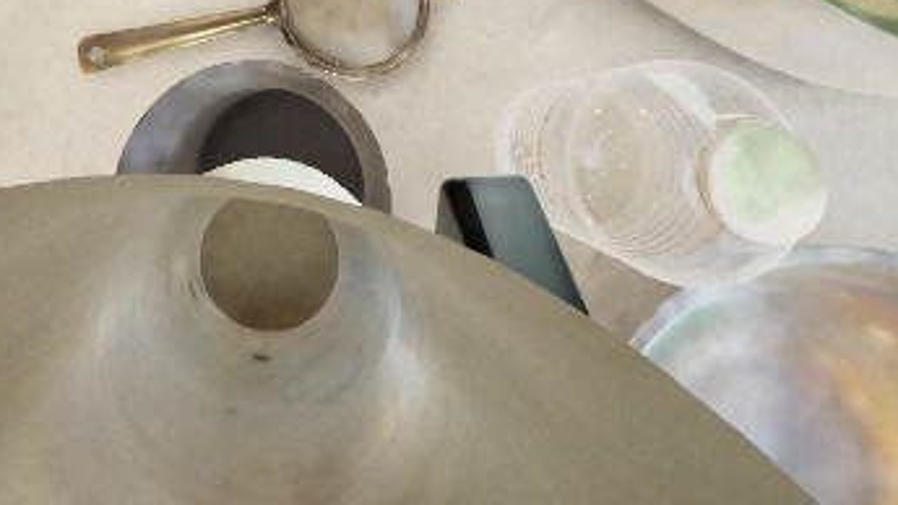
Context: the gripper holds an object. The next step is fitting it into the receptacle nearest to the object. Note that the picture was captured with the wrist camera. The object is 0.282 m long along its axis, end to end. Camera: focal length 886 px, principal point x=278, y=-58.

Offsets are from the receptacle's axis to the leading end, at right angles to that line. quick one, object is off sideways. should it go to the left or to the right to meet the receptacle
to the left

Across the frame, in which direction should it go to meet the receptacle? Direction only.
left

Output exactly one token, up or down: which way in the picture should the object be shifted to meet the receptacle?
up

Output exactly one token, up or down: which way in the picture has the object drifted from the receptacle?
down

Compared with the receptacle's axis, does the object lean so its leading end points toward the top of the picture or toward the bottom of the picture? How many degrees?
4 deg down

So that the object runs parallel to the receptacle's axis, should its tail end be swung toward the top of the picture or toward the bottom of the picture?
Down

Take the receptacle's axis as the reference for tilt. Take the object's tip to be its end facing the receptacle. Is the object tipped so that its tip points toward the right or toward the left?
Its tip points toward the left.
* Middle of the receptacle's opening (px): x=250, y=203
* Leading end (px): x=271, y=248
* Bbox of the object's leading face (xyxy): [195, 170, 347, 329]
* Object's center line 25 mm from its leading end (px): x=271, y=252
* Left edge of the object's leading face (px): x=195, y=247
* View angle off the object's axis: 3 deg
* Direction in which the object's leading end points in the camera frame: [-0.01, 0.28, 0.96]

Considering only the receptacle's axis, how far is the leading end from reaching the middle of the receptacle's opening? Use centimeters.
Can't tell exactly from nearly end-on: probably 0.00 to 0.80 cm. A look from the side would help.
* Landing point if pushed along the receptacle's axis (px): x=272, y=246
